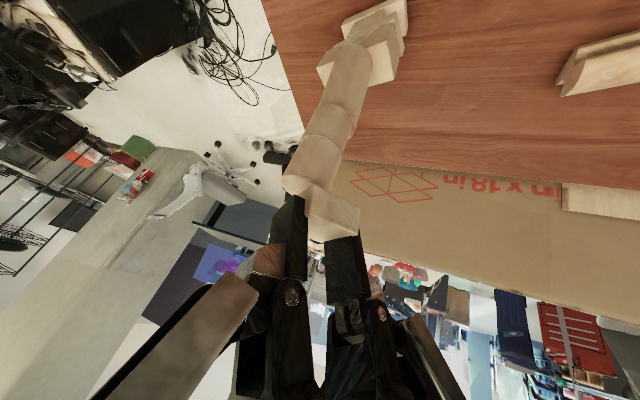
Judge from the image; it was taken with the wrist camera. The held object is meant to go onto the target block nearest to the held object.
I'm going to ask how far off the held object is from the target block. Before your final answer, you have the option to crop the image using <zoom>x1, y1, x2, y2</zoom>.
<zoom>240, 110, 400, 270</zoom>
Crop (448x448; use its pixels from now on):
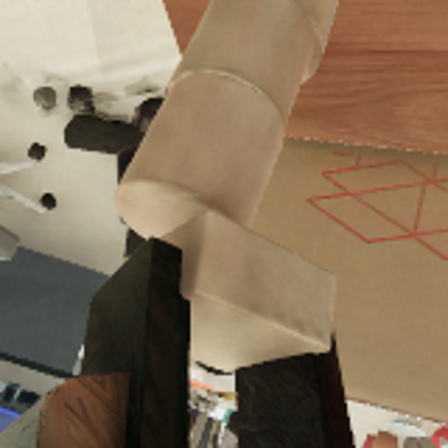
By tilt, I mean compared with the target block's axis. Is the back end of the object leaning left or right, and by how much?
Right, 9°
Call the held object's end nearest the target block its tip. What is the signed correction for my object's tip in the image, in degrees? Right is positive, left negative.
9°
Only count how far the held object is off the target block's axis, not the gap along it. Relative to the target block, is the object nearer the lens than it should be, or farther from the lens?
Nearer
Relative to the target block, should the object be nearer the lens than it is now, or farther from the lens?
Farther
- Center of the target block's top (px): (177, 226)
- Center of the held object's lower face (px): (226, 265)
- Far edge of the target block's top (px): (169, 253)
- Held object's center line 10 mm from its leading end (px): (217, 314)
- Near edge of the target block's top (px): (187, 192)
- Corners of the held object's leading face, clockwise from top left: (122, 257), (209, 204), (338, 273), (238, 308)
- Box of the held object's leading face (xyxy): [122, 204, 338, 308]
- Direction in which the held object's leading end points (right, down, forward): [0.16, -0.87, 0.46]
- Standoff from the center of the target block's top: 0.008 m
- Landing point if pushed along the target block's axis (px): (239, 231)
